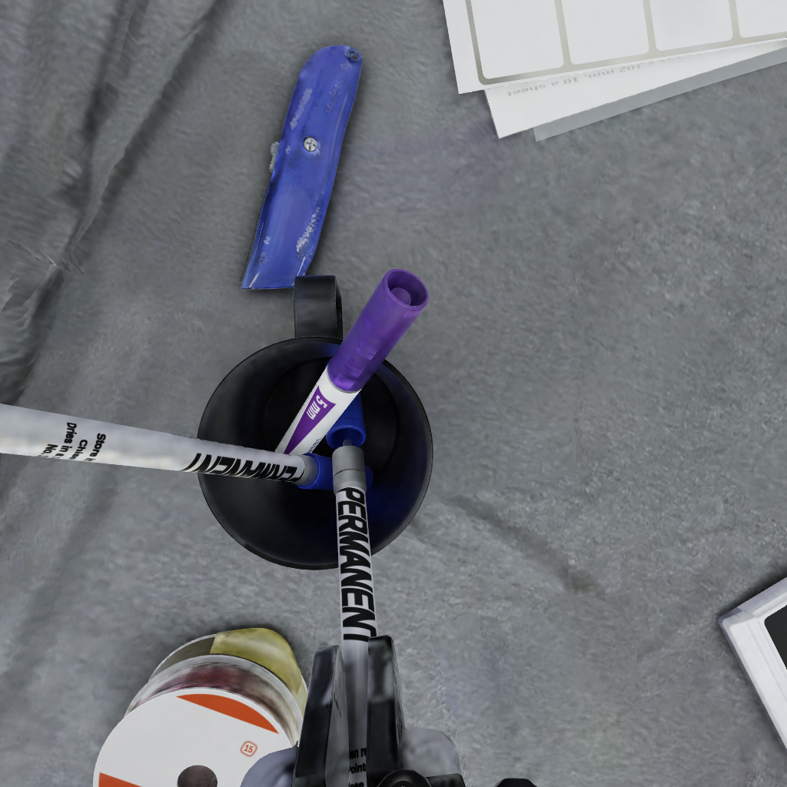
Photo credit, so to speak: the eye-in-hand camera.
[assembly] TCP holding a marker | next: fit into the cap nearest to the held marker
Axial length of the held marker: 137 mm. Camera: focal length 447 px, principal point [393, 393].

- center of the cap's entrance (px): [346, 438]
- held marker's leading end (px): [347, 439]
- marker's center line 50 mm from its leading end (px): [354, 553]
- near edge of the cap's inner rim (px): [345, 427]
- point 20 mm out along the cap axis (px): [349, 478]
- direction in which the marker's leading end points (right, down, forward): [-0.12, -0.72, 0.69]
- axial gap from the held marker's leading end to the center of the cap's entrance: 0.6 mm
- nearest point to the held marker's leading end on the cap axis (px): [346, 439]
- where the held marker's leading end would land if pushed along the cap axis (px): [347, 438]

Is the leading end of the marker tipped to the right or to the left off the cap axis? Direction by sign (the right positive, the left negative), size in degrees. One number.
1

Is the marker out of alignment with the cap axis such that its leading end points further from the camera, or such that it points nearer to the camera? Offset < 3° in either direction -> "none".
none

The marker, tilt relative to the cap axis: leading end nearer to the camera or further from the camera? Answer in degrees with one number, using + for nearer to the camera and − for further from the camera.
1
